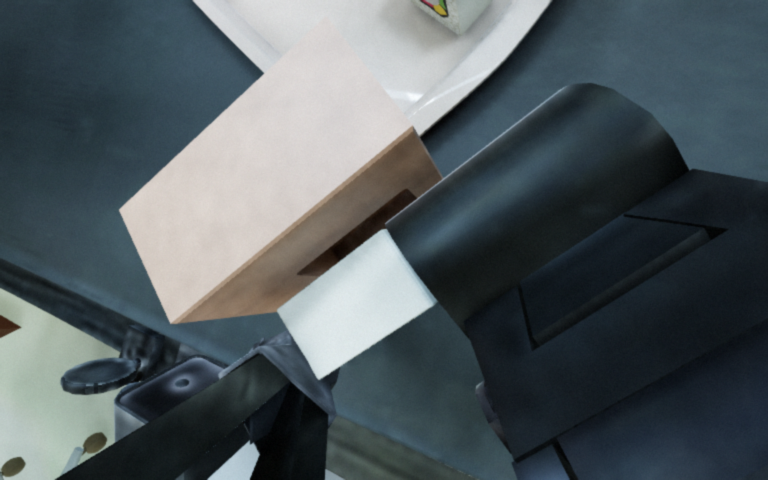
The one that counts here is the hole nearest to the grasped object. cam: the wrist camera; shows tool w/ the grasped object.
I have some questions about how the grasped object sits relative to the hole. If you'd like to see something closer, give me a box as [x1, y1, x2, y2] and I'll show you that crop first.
[190, 50, 530, 390]
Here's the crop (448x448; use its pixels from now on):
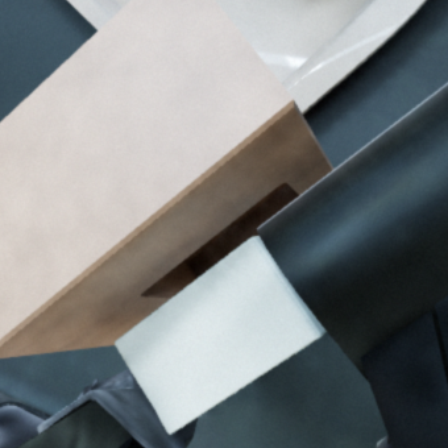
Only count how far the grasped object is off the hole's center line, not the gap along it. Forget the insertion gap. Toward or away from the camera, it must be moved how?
Away from the camera
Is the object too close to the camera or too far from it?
Too close
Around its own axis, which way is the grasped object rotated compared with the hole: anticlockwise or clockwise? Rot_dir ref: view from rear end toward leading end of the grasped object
Anticlockwise
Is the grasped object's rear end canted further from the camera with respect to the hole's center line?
Yes
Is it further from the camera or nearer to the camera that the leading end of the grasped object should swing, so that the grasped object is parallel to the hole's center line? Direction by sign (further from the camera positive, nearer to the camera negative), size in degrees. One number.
+7
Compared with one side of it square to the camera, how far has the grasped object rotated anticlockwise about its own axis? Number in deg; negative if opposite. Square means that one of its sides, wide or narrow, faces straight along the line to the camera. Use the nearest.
+24
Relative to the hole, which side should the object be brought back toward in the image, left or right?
Right
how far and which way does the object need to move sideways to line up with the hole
8.4 mm right
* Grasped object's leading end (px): [217, 281]
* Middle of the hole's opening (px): [241, 251]
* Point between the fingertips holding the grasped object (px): [243, 308]
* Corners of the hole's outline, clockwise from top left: [137, 296], [284, 181], [321, 216], [211, 300]
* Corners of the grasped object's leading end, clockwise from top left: [109, 342], [250, 234], [303, 231], [194, 312]
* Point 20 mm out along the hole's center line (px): [288, 322]
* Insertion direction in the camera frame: [-0.54, -0.79, 0.27]
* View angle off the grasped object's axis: 81°
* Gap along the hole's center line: 0.0041 m
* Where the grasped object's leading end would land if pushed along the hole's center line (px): [207, 266]
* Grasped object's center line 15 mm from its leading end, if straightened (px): [253, 337]
